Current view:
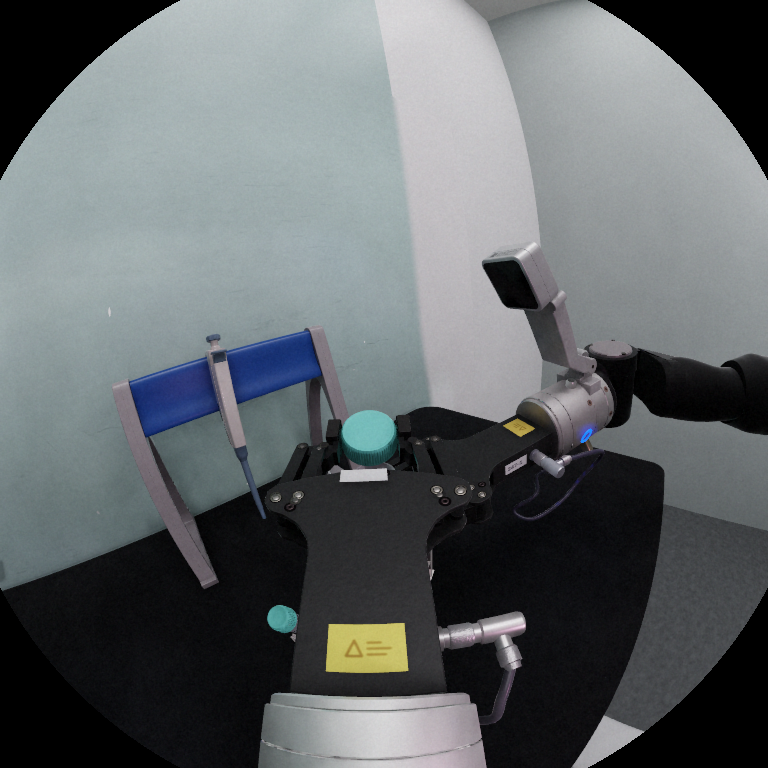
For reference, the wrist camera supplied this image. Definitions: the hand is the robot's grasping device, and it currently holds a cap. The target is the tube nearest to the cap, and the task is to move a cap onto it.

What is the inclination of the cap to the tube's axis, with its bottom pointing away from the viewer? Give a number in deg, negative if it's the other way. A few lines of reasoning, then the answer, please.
Bottom at (369, 443)
10 mm back along its center line: (368, 433)
If it were straight, that would be at (367, 429)
The difference has a component of 3.1 px toward the viewer
At about 0.76 px/mm, that's 3.1 / 0.76 = 4.1 mm
Its back end leans asin(4.1 / 10) = 24° that way, so its bottom points away from the viewer
So: 24

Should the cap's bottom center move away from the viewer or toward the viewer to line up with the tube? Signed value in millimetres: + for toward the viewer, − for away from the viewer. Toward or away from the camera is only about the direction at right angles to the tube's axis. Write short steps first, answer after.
Bottom at (369, 443), tube at (373, 473)
Gap along the axis ≈ 19.9 mm
Pushed straight on, it lands at (373, 469)
Its miss has a component of 4.7 px away from the viewer
Scale that way ≈ 0.88 px/mm
Offset = 4.7 / 0.88 = 5.3 mm
So: 5.3

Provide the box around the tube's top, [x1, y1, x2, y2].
[351, 461, 395, 487]

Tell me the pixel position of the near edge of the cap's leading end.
(373, 466)

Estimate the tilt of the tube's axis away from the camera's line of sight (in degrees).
54°

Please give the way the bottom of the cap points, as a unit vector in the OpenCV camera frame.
[0.03, 0.73, 0.68]
